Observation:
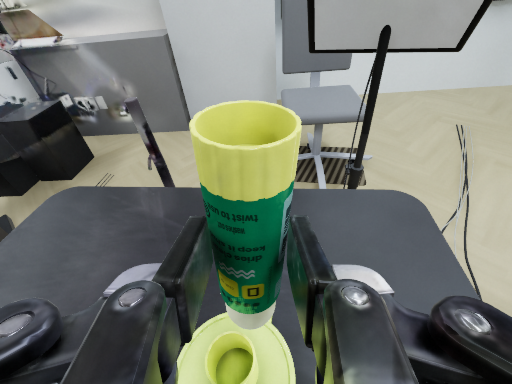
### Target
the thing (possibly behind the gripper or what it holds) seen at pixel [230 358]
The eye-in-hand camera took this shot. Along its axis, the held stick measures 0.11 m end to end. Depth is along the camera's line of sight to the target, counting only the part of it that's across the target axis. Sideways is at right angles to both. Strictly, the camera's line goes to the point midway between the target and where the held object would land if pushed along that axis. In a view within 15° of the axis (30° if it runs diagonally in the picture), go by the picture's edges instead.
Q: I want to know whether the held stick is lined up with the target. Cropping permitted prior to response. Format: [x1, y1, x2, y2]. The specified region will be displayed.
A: [120, 144, 360, 384]
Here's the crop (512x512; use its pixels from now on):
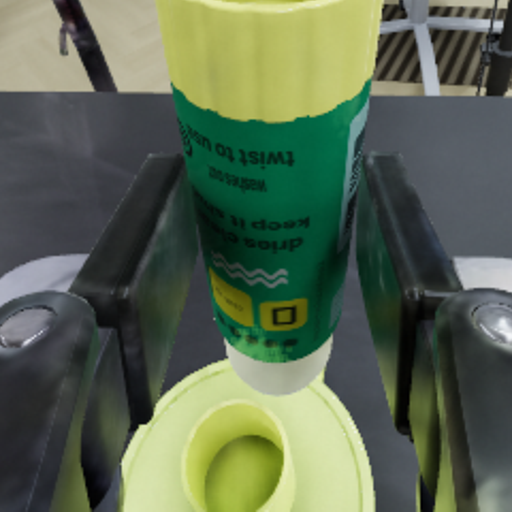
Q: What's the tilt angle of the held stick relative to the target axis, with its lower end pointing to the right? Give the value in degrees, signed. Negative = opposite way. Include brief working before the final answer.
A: Lower end at [279, 346]
50 mm back along its center line: [276, 232]
If it were straight, that would be at [256, 234]
The difference has a component of 19.4 px to the right
At about 5.01 px/mm, that's 19.4 / 5.01 = 3.9 mm
Its top leans asin(3.9 / 50) = 4° that way, so its lower end points to the left
So: -4
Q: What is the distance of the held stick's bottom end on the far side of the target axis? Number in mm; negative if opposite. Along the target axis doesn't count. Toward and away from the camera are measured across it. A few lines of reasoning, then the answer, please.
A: Lower end at [279, 346], target at [235, 457]
Gap along the axis ≈ 32.2 mm
Pushed straight in, it lands at [288, 393]
Its miss has a component of 35.4 px further from the camera
Scale that way ≈ 3.72 px/mm
Offset = 35.4 / 3.72 = 9.5 mm
So: 9.5
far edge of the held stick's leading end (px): [263, 304]
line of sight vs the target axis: 17°
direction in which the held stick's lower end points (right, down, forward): [0.00, 0.76, 0.65]
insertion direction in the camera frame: [0.08, 0.75, 0.66]
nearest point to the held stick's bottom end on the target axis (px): [215, 416]
